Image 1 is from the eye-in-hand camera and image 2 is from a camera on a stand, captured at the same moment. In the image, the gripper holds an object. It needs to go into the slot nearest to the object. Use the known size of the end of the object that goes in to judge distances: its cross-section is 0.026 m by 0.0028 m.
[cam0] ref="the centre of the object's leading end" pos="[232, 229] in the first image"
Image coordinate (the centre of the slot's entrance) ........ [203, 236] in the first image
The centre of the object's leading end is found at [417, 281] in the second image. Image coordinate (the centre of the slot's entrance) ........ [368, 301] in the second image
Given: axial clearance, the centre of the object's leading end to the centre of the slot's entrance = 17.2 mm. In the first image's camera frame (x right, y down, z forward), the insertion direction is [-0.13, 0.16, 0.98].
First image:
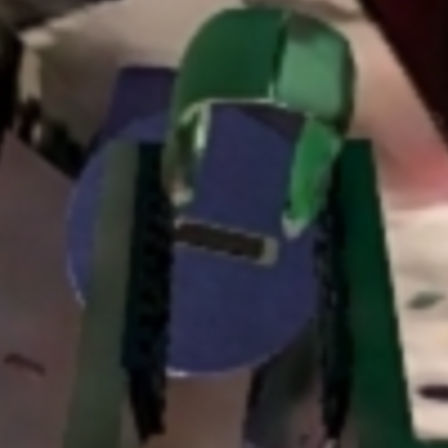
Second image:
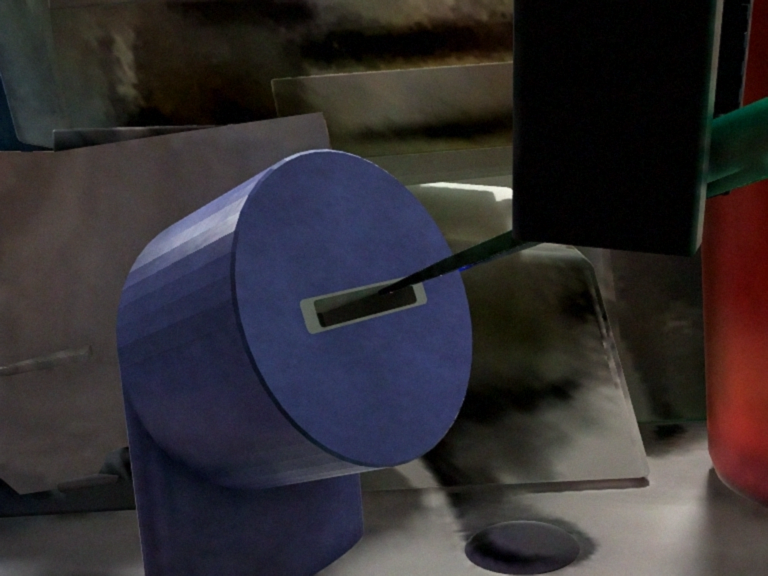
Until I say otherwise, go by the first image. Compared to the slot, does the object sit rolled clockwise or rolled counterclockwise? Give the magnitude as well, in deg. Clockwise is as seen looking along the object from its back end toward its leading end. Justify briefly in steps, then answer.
Across its leading end, its midline runs from [175, 220] to [288, 239]
Matched to the slot, that would run from [176, 217] to [288, 241]
So it's rolled about 3° counterclockwise
Answer: 3° counterclockwise
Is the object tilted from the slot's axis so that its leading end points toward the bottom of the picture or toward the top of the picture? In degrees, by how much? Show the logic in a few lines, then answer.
Leading end at [232, 229]
50 mm back along its center line: [242, 186]
If it were straight, that would be at [274, 182]
The difference has a component of 4.7 px toward the bottom of the picture
At about 6.07 px/mm, that's 4.7 / 6.07 = 0.8 mm
Its back end leans asin(0.8 / 50) = 1° that way, so its leading end points toward the top of the picture
Answer: 1° up
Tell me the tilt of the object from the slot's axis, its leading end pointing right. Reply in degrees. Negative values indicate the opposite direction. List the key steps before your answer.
Leading end at [232, 229]
50 mm back along its center line: [242, 186]
If it were straight, that would be at [274, 182]
The difference has a component of 31.5 px left
At about 6.11 px/mm, that's 31.5 / 6.11 = 5.2 mm
Its back end leans asin(5.2 / 50) = 6° that way, so its leading end points right
Answer: 6
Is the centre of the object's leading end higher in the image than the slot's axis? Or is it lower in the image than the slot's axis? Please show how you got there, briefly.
Leading end at [232, 229], slot at [203, 236]
Gap along the axis ≈ 17.2 mm
Pushed straight in, it lands at [222, 240]
Its miss has a component of 3.9 px toward the bottom of the picture
Scale that way ≈ 4.24 px/mm
Offset = 3.9 / 4.24 = 0.9 mm
Answer: Lower
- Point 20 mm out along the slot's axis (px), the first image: [213, 222]
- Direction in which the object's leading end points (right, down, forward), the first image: [-0.02, 0.14, 0.99]
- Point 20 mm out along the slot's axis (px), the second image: [444, 274]
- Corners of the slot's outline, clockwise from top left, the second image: [312, 300], [410, 278], [417, 302], [320, 328]
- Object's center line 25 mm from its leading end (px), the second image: [537, 233]
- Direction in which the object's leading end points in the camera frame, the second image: [-0.75, 0.31, 0.59]
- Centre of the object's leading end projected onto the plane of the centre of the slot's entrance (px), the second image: [353, 305]
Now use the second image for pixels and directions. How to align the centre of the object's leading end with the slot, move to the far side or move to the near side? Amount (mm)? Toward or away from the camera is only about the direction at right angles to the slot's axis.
4.4 mm to the far side
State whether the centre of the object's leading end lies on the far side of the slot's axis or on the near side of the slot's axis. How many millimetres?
4.4 mm to the near side
